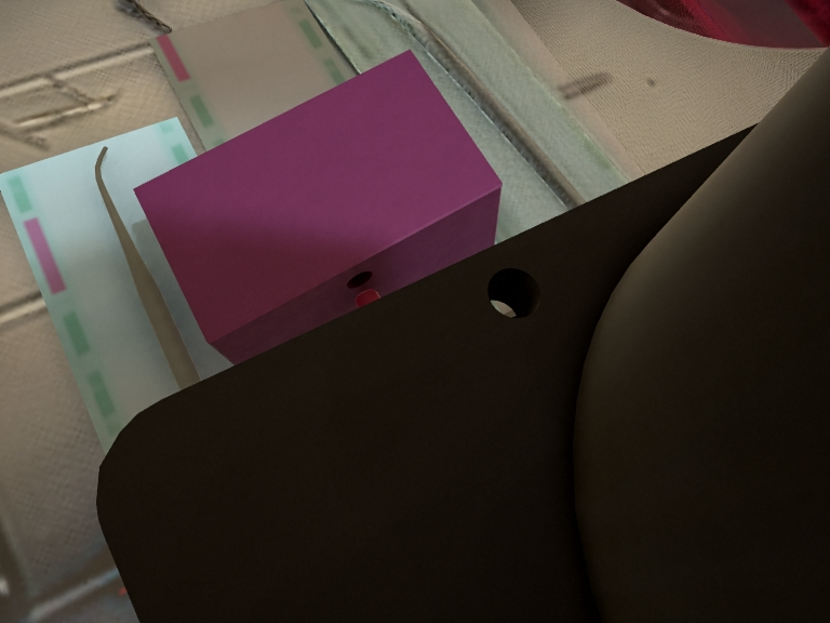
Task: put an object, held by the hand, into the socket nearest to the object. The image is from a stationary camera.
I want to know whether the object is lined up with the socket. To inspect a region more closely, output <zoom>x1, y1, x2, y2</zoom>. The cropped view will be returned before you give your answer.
<zoom>290, 240, 400, 350</zoom>
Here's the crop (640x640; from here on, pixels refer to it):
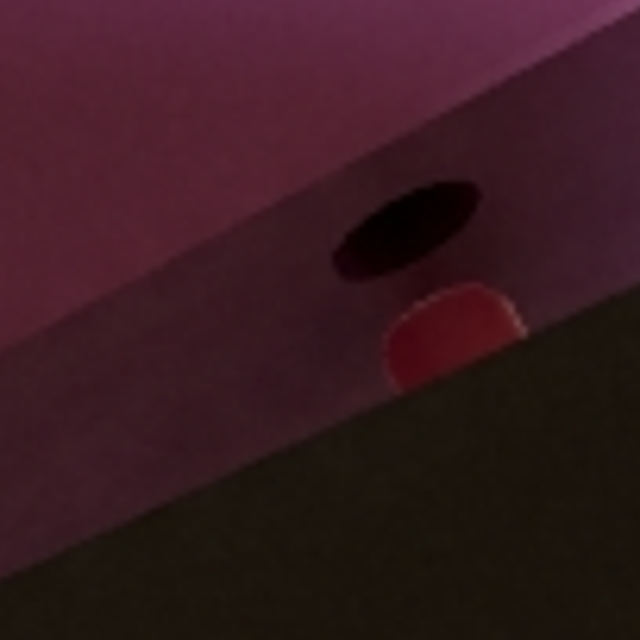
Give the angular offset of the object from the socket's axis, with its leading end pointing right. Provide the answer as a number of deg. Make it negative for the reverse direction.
-1
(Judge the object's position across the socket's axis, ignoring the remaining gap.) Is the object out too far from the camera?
Yes
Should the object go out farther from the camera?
No
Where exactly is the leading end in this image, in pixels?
[435, 317]
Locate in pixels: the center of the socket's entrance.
[406, 230]
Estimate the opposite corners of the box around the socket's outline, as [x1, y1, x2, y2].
[330, 180, 481, 280]
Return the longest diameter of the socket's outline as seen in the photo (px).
172 px
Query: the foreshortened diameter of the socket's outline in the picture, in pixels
63 px
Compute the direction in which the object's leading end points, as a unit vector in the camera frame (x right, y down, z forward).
[-0.50, -0.81, 0.29]
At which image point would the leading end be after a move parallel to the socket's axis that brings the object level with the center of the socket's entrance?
[415, 284]
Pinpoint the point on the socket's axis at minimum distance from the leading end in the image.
[425, 264]
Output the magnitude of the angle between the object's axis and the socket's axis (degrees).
1°
